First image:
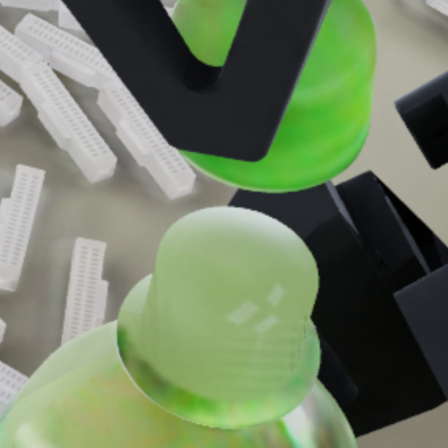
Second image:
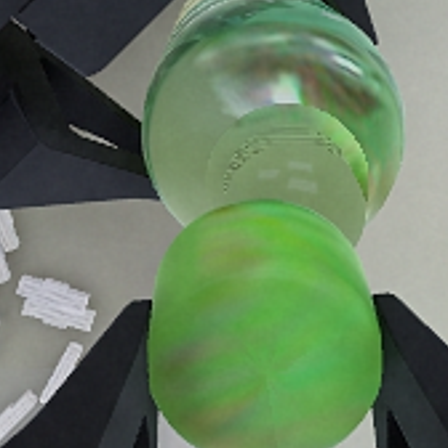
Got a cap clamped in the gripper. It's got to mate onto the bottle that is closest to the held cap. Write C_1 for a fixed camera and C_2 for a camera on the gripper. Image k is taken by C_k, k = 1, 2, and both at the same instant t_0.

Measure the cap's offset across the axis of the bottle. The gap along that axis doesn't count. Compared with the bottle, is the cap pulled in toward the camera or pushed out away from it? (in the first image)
Pushed out
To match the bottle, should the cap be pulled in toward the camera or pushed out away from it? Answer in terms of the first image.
Pulled in
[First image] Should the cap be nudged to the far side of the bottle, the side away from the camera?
No
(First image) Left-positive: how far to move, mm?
-2 mm
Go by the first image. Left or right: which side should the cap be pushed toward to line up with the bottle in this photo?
right
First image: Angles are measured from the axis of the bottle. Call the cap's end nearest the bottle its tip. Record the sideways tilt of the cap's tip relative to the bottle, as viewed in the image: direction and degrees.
Right, 6°
